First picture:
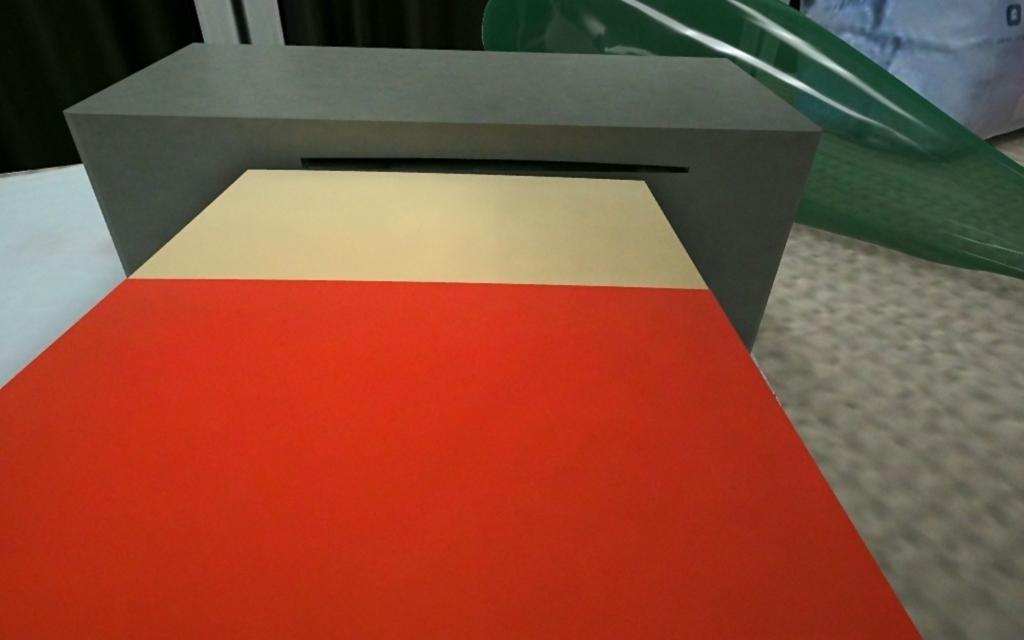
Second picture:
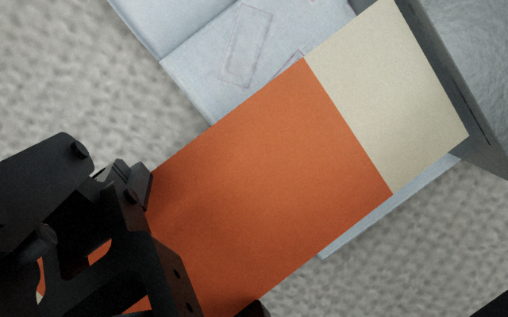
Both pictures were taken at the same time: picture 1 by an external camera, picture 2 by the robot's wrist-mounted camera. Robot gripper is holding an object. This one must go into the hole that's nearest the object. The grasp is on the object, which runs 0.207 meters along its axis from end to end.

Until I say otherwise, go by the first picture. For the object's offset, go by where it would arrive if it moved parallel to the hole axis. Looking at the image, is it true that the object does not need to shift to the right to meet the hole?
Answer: No
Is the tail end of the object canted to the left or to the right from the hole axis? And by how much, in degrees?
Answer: 1.3 degrees left
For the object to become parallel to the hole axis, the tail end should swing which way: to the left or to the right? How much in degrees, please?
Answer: 1.3 degrees right
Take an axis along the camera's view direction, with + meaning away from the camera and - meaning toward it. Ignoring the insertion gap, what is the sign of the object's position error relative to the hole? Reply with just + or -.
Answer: +
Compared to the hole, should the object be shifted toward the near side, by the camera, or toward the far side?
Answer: Toward the near side, 1.0 mm.
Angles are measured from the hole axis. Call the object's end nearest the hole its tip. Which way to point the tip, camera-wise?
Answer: Toward the camera.
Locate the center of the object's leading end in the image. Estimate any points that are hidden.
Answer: x=447, y=175
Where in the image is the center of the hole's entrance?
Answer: x=497, y=164
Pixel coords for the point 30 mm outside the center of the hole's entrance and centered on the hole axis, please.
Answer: x=498, y=245
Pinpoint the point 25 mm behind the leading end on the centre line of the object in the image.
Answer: x=432, y=233
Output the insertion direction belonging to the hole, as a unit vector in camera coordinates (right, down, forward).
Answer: [-0.02, -0.58, 0.82]
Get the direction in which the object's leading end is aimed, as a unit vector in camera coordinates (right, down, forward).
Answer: [-0.01, -0.52, 0.86]
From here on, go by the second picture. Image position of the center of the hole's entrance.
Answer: x=452, y=78
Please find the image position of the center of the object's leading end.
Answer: x=431, y=67
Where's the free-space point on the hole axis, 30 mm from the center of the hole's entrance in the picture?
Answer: x=389, y=124
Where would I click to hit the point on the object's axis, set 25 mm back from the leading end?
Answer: x=380, y=106
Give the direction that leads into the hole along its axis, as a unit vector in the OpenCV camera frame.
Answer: [0.80, -0.60, -0.05]
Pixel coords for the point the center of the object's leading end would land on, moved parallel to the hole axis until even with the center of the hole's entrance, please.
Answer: x=441, y=60
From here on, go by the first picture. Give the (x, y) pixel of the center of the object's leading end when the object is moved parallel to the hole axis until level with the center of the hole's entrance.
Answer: x=449, y=165
